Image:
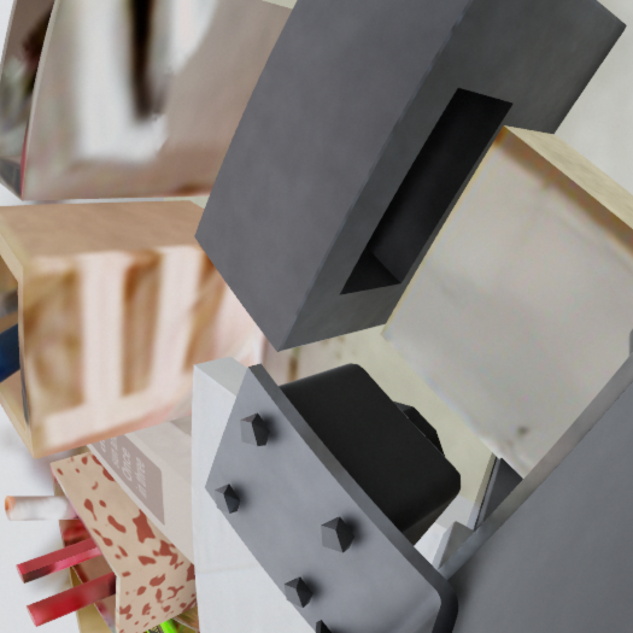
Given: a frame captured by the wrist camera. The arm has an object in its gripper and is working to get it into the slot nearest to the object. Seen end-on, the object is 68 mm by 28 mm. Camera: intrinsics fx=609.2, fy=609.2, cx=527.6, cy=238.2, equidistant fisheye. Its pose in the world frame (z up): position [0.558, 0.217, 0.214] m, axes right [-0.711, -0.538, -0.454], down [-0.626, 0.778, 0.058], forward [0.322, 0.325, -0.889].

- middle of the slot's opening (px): (424, 198)
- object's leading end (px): (466, 235)
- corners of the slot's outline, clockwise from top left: (458, 87), (513, 103), (401, 283), (339, 295)
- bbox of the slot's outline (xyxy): [339, 87, 513, 295]
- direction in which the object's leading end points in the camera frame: [-0.71, -0.62, 0.33]

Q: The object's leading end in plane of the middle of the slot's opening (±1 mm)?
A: no
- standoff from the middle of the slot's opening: 17.4 mm
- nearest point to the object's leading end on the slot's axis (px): (465, 236)
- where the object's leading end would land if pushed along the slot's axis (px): (425, 196)

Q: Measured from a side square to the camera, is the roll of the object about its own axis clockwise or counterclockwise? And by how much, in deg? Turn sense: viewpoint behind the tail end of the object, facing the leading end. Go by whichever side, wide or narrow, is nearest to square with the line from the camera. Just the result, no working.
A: counterclockwise, 25°

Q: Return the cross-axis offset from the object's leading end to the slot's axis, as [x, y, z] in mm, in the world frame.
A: [0.0, 0.6, -0.4]

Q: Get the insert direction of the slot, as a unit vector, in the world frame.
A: [1.00, 0.00, 0.00]

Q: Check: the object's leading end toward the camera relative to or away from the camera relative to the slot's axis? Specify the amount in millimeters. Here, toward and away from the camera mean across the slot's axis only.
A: toward, 0.6 mm

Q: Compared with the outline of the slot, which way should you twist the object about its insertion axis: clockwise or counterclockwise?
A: Twist it clockwise.

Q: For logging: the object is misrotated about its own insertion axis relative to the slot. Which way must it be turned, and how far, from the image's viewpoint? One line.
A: clockwise 2 degrees
